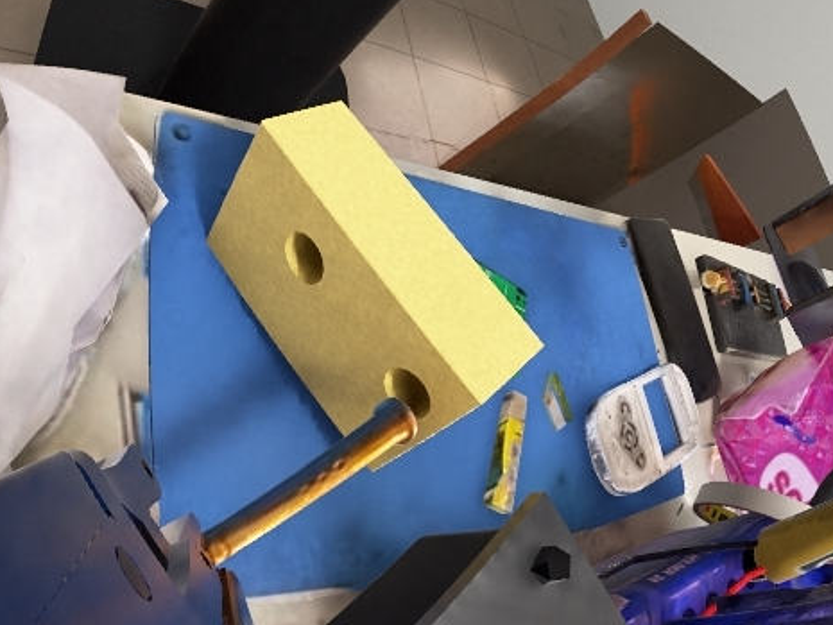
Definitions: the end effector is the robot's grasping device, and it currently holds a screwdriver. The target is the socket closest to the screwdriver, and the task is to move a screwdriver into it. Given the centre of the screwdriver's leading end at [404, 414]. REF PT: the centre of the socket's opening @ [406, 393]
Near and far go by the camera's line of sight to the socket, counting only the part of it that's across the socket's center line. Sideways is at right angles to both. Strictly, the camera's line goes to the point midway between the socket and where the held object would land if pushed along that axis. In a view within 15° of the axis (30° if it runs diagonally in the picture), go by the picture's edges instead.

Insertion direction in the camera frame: [0.65, -0.26, 0.71]
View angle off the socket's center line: 52 deg
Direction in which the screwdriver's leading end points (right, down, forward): [0.73, -0.36, 0.58]
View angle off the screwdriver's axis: 64 deg
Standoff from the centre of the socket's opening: 7.7 mm
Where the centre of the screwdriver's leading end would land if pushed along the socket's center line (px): [420, 402]
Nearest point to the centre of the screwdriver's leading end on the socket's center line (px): [391, 405]
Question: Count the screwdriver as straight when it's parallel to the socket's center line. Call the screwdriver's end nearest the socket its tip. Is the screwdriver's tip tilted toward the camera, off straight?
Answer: Yes.
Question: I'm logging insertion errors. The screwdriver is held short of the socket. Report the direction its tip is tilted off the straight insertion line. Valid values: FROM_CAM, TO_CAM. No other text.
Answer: TO_CAM
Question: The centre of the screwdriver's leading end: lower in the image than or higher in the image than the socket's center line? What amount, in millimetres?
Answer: Lower, 4.9 mm
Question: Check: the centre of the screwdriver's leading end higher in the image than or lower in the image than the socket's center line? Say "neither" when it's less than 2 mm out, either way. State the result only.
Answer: Lower
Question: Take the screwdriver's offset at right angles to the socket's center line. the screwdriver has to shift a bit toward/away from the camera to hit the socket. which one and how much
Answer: away, 2.5 mm
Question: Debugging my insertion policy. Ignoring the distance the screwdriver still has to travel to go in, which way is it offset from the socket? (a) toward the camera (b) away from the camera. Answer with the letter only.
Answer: a
